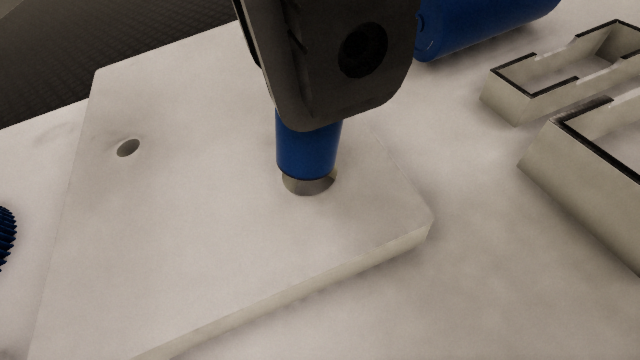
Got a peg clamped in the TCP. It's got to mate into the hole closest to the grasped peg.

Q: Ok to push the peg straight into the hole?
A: Not yet. Tilt the peg's rear end 17 deg left and 5 deg towards the camera, pivoting on its leading end. Move the peg 4.7 mm away from the camera. Then guide it straight in.

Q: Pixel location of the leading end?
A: x=305, y=160

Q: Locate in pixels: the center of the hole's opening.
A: x=309, y=171

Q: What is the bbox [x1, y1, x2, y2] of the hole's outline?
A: [282, 150, 337, 195]

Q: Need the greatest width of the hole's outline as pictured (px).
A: 56 px

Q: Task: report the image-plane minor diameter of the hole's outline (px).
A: 44 px

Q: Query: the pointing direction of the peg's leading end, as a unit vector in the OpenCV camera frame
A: [-0.10, 0.69, 0.72]

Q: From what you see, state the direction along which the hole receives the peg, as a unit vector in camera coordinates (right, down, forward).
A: [0.16, 0.56, 0.81]

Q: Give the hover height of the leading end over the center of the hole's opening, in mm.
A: 11.1 mm

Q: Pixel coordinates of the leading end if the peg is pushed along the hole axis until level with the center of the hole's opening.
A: x=313, y=183
